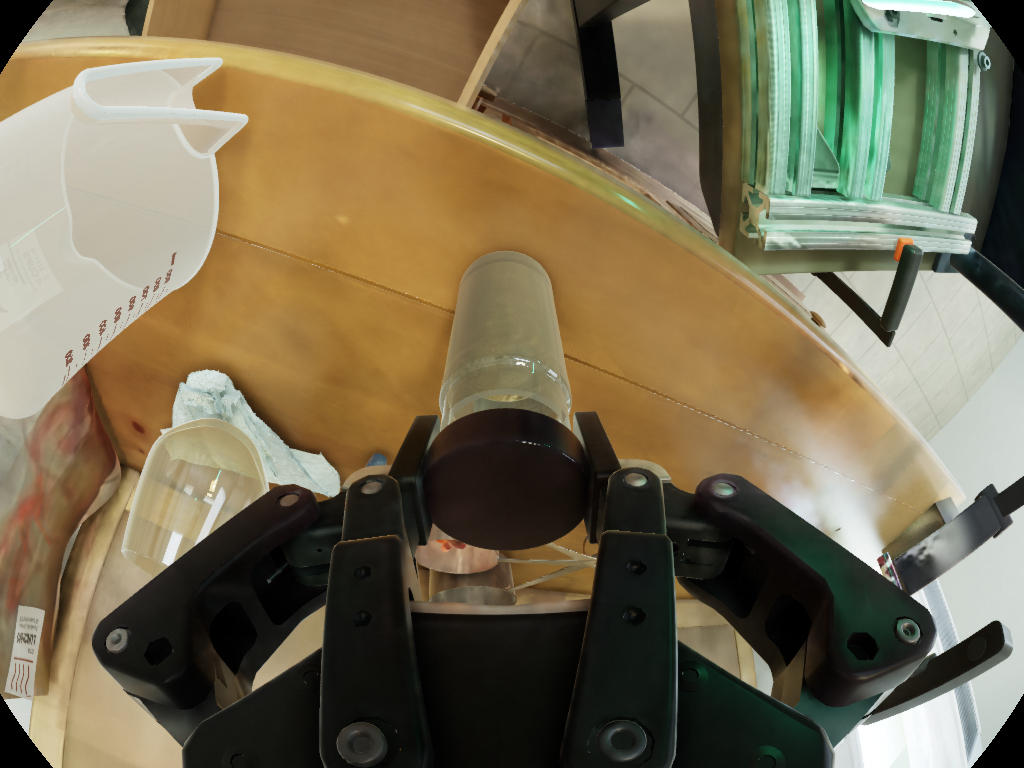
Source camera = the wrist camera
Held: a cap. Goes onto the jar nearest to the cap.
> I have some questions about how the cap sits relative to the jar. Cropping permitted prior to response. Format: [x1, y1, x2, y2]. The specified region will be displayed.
[390, 350, 610, 570]
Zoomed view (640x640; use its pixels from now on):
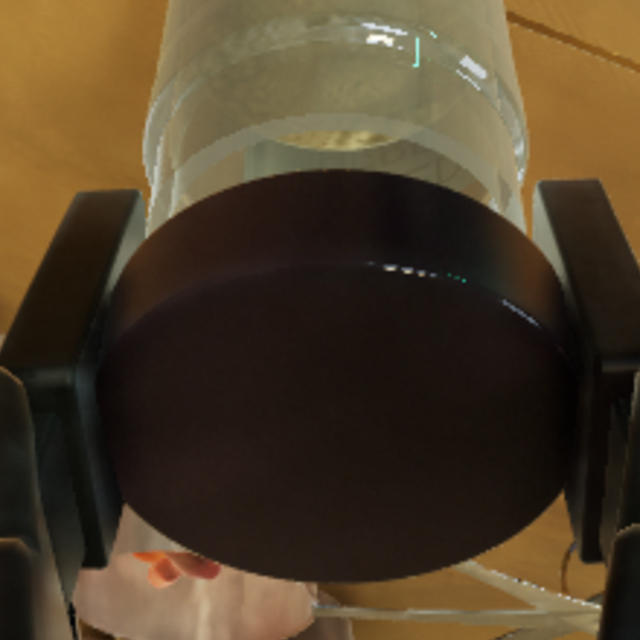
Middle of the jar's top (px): (336, 252)
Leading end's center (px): (338, 353)
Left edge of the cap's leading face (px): (107, 350)
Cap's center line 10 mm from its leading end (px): (338, 433)
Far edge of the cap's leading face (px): (339, 495)
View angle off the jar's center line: 50°
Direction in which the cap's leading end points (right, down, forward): [-0.01, -0.55, 0.83]
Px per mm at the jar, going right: 9.9

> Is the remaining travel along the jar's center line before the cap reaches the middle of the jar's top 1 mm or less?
No
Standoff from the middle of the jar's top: 1.25 cm
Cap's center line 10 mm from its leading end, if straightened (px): (339, 443)

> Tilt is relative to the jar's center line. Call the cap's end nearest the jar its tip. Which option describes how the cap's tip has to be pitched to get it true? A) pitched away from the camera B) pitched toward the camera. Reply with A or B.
B

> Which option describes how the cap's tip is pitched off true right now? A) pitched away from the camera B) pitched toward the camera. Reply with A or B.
A
